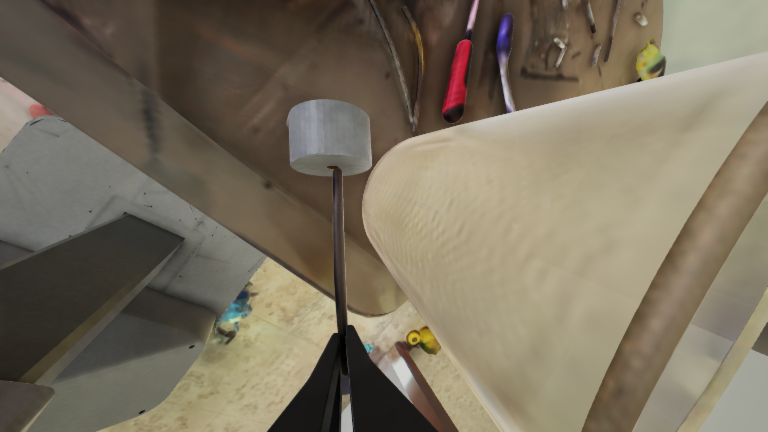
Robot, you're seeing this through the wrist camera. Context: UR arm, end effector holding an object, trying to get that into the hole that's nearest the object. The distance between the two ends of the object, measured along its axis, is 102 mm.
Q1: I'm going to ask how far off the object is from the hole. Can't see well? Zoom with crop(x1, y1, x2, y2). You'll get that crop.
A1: crop(290, 130, 390, 230)
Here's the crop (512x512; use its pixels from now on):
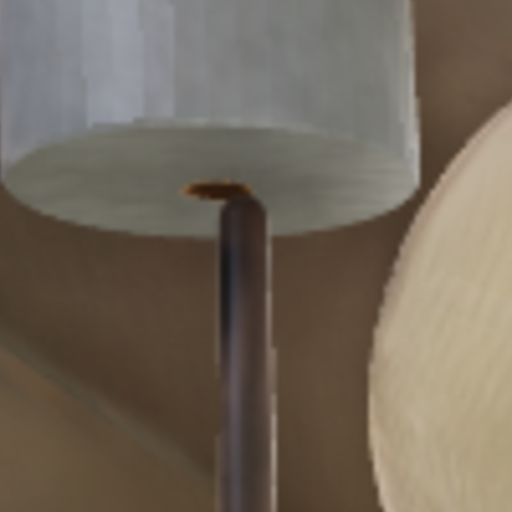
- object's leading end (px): (242, 194)
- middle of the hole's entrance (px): (218, 191)
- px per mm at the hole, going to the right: 10.0
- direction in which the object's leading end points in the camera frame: [-0.06, -1.00, 0.08]
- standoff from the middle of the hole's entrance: 1 mm
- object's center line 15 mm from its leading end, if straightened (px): (248, 342)
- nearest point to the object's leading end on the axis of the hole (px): (218, 201)
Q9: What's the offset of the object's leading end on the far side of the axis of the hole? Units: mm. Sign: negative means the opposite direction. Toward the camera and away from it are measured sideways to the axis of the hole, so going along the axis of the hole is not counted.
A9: -2
